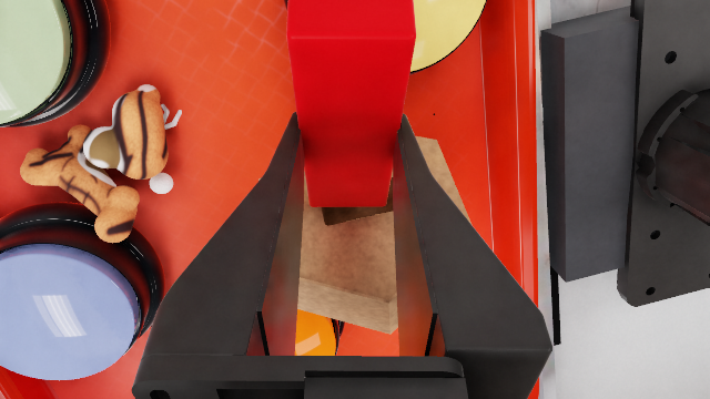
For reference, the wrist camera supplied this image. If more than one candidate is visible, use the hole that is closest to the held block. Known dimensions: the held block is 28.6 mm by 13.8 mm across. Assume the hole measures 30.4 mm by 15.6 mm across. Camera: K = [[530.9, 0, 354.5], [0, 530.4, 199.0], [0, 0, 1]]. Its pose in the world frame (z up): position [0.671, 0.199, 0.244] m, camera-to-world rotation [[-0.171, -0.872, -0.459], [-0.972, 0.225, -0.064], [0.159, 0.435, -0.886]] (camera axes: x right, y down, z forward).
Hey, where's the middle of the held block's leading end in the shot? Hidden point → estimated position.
(347, 191)

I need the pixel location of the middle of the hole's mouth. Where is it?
(360, 200)

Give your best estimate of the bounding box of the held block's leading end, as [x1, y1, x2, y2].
[309, 174, 386, 208]

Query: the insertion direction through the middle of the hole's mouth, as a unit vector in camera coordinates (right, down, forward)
[0.08, 0.56, 0.82]

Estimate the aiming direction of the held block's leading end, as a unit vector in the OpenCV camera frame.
[-0.02, 0.43, 0.90]

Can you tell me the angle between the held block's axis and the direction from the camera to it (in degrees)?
26°

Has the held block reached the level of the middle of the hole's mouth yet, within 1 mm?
no

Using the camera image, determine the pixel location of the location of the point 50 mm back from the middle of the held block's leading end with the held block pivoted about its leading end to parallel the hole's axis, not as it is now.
(333, 94)

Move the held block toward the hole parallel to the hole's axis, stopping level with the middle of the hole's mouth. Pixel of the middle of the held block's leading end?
(349, 199)

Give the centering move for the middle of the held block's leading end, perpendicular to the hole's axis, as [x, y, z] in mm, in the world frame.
[-0.8, -4.1, 1.4]

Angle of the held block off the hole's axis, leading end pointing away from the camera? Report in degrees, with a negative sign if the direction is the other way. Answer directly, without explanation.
+9

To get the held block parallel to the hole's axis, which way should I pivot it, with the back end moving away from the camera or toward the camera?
away

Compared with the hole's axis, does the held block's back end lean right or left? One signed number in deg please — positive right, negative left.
+4

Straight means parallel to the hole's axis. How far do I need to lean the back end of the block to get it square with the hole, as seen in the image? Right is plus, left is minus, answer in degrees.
-4°

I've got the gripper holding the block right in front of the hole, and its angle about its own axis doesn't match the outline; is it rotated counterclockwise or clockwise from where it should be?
It's rotated 12° clockwise from where it should be.

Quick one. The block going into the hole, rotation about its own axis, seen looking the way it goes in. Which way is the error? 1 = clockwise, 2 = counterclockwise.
1

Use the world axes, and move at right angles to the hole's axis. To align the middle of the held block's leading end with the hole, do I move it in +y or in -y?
-y

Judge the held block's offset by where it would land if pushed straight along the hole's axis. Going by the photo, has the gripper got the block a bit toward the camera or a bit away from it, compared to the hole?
A bit away from the camera, 1 mm.

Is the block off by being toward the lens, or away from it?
Away from the lens, 1 mm.

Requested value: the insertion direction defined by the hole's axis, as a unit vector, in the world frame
[-0.88, 0.00, -0.47]

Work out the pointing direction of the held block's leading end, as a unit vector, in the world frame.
[-0.78, 0.06, -0.62]

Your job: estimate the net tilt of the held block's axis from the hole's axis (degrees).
10°
